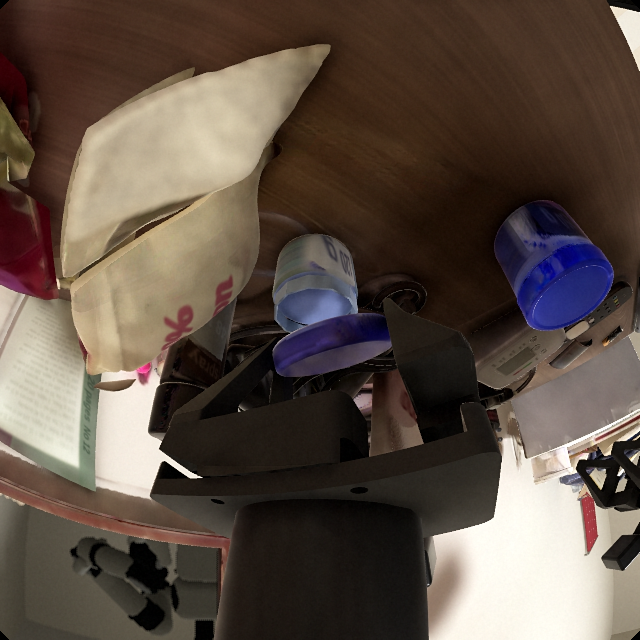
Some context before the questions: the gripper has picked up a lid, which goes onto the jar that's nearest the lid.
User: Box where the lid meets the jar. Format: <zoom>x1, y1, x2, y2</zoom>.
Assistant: <zoom>150, 150, 420, 420</zoom>
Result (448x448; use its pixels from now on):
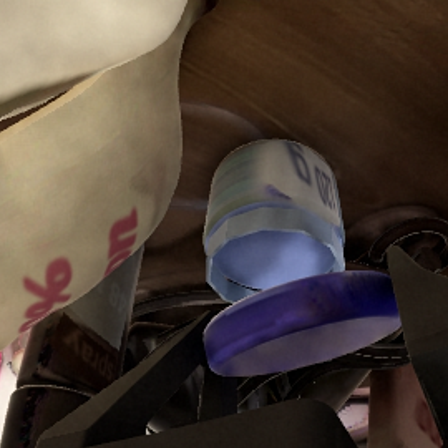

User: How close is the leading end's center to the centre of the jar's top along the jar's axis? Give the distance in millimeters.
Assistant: 34.8 mm

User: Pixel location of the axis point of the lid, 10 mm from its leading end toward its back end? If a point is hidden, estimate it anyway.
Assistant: [309, 339]

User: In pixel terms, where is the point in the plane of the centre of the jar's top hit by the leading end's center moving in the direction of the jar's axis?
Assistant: [297, 222]

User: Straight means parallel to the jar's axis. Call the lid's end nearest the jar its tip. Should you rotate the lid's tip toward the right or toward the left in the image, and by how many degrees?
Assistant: Toward the right, 13°

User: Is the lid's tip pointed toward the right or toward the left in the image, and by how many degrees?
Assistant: Toward the left, 13°

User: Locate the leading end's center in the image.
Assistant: [301, 307]

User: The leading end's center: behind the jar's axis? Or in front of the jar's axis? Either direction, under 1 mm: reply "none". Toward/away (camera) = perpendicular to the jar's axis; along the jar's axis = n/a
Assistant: in front

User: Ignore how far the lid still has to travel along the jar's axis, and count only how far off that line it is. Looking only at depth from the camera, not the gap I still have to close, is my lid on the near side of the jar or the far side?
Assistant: It's on the near side.

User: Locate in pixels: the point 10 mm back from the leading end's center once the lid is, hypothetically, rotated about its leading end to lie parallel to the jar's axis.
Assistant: [302, 336]

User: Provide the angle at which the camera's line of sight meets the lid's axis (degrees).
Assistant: 75

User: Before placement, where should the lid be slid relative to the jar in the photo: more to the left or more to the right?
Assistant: It should be slid more to the left.

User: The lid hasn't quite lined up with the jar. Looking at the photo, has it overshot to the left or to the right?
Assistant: It has overshot to the right.

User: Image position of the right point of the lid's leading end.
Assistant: [393, 285]

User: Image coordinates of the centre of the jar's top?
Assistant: [274, 274]

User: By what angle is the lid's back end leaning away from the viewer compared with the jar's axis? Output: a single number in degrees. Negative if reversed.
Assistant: 18
